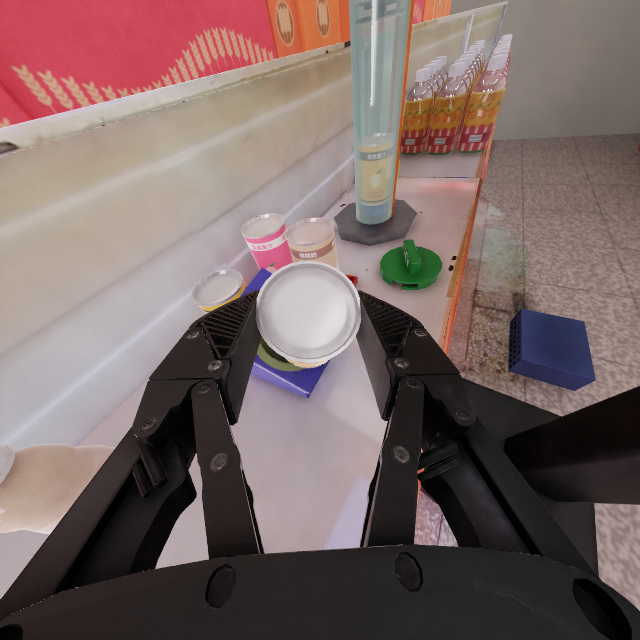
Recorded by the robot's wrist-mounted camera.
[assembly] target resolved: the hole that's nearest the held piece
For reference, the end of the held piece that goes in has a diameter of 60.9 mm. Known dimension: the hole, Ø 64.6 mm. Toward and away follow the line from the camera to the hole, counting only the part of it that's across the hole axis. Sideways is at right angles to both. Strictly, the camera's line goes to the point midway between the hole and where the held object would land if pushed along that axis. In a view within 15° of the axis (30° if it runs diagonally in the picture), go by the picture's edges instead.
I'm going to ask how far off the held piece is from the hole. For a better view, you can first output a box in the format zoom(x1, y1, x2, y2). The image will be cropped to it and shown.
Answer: zoom(220, 260, 380, 420)
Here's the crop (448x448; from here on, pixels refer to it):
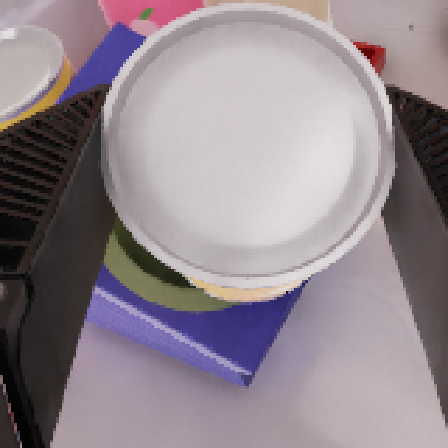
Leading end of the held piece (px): (248, 214)
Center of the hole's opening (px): (200, 197)
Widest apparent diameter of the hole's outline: 181 px
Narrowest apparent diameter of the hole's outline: 173 px
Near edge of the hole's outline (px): (154, 278)
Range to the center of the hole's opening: 22.2 cm
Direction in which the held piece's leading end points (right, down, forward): [-0.05, 0.25, 0.97]
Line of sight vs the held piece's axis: 10°
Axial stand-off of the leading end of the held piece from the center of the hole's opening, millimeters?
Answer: Unclear at this size: probably 2 to 25 mm. A closer look would settle it.
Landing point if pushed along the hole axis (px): (245, 218)
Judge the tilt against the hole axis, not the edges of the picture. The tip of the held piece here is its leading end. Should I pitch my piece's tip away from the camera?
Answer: No.
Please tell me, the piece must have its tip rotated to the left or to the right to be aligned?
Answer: To the left.
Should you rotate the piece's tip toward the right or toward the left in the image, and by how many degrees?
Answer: Toward the left, 7°
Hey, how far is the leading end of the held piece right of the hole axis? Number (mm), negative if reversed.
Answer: 18
